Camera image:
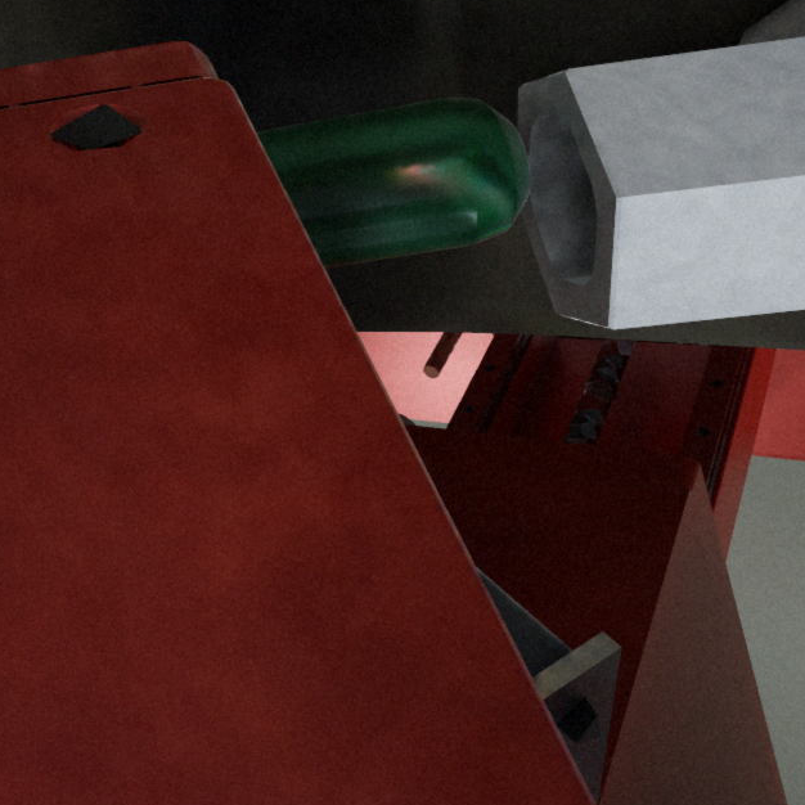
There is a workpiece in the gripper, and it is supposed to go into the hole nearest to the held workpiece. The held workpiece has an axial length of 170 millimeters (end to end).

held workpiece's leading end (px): [518, 160]
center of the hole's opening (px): [560, 199]
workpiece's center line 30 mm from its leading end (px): [347, 188]
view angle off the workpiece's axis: 69 degrees
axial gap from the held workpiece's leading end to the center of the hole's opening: 4 mm
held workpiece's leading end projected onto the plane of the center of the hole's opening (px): [544, 157]
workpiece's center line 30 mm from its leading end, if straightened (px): [343, 182]
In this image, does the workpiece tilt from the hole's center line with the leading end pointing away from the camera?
yes
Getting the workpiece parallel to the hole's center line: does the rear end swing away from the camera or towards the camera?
away
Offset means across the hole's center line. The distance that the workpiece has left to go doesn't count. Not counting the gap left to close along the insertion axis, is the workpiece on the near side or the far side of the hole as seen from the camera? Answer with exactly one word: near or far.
far
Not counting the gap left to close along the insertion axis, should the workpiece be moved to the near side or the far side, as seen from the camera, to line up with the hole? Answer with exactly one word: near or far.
near
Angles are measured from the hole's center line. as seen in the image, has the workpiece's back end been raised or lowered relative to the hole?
it's been lowered.
